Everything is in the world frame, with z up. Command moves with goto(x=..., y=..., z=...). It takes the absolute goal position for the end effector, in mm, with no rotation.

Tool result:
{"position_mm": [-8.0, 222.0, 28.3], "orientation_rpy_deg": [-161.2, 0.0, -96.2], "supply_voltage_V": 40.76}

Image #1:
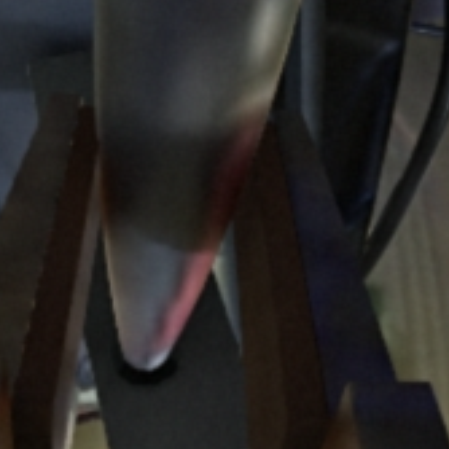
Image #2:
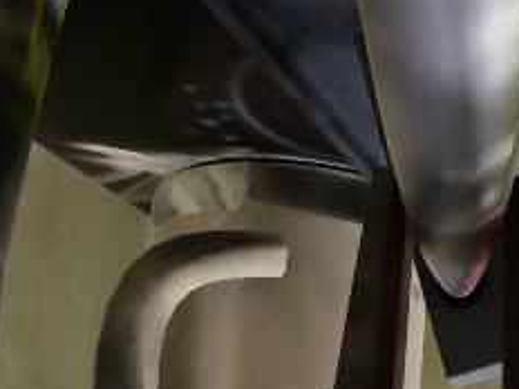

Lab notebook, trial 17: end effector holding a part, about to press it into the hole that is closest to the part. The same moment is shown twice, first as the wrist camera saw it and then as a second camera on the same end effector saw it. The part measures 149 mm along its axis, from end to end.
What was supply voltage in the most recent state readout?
40.76 V
